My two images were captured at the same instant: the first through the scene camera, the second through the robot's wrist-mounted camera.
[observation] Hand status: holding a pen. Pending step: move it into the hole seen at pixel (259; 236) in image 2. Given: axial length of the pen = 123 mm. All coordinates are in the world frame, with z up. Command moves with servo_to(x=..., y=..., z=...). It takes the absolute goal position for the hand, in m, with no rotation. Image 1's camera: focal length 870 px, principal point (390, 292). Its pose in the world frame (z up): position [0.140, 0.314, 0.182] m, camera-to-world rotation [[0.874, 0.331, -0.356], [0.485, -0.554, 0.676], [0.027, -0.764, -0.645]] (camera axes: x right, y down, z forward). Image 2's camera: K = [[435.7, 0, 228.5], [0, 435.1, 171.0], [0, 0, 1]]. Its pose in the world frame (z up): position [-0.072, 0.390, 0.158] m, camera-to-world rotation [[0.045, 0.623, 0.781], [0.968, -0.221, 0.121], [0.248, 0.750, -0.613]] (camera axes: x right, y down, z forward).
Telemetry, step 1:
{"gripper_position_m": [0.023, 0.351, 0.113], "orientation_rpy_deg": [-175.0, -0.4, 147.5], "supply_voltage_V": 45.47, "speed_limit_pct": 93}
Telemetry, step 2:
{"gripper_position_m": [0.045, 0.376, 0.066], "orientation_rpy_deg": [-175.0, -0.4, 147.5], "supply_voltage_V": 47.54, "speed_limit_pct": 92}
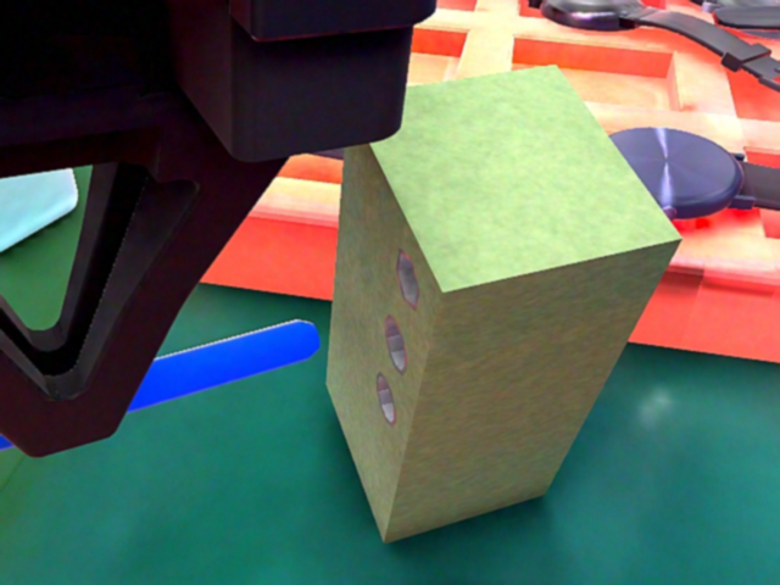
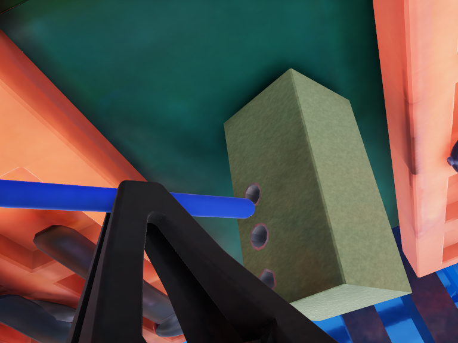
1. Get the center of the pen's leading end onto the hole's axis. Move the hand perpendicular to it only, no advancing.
servo_to(x=0.053, y=0.369, z=0.070)
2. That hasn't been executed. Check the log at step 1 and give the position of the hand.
[0.023, 0.351, 0.113]
